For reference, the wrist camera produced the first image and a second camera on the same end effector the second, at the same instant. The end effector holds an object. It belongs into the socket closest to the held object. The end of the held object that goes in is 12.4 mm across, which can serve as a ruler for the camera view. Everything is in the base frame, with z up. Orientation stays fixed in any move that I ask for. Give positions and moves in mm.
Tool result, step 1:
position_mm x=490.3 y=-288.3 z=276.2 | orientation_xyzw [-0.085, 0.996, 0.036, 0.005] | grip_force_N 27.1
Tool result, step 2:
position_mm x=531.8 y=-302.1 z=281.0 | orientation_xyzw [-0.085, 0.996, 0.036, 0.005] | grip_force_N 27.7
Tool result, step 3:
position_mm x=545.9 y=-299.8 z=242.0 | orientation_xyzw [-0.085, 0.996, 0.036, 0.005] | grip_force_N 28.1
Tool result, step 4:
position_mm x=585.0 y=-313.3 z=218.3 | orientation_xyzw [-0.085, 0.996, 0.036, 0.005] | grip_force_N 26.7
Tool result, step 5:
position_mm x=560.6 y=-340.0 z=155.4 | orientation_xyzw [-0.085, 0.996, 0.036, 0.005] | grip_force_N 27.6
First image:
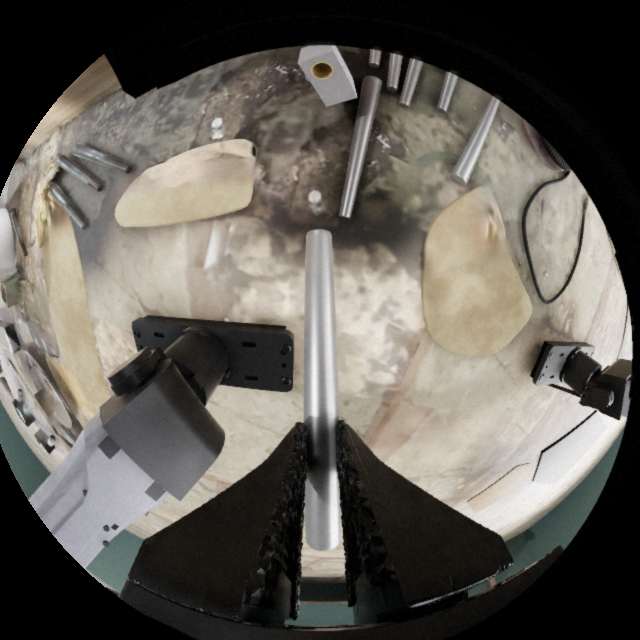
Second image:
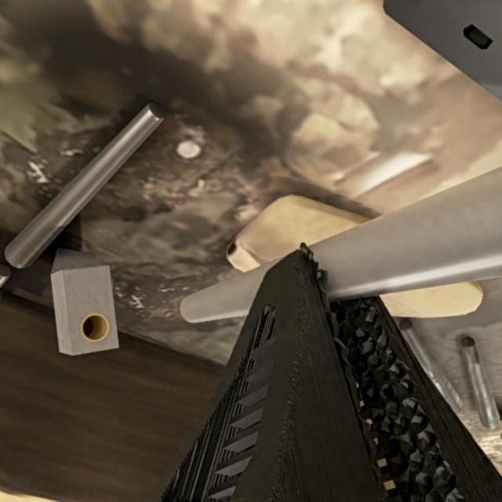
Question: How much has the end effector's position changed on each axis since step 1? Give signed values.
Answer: x=70.3 y=-51.7 z=-120.8

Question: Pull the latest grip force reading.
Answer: 27.6 N

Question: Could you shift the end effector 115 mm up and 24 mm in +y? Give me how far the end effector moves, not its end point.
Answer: x=0.0 y=24.0 z=115.0
